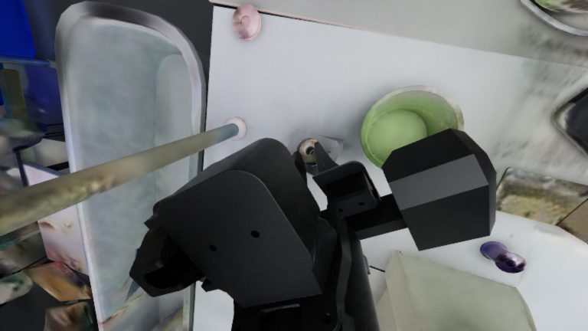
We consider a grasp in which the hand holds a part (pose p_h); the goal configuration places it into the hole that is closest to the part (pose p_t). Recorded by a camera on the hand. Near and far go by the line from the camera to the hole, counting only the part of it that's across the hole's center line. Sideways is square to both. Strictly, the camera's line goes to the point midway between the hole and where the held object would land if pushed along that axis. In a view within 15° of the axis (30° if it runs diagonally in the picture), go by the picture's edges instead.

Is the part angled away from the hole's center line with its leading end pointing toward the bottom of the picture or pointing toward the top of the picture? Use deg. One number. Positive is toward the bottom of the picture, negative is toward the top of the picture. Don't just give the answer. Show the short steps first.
Leading end at x=314, y=154
10 mm back along its center line: x=309, y=151
If it were straight, that would be at x=309, y=150
The difference has a component of 0.7 px toward the bottom of the picture
At about 1.08 px/mm, that's 0.7 / 1.08 = 0.6 mm
Its back end leans asin(0.6 / 10) = 3° that way, so its leading end points toward the top of the picture
=> -3
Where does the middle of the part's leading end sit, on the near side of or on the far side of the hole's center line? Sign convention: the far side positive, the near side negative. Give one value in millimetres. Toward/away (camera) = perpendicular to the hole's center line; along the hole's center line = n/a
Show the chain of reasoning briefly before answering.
Leading end at x=314, y=154, hole at x=306, y=148
Gap along the axis ≈ 3.3 mm
Pushed straight in, it lands at x=315, y=156
Its miss has a component of 11.7 px to the near side
Scale that way ≈ 0.78 px/mm
Offset = 11.7 / 0.78 = 15.0 mm
=> -15.0
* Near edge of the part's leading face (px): x=322, y=161
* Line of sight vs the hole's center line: 40°
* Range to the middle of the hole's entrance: 22.4 cm
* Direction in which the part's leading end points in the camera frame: [0.52, 0.24, 0.82]
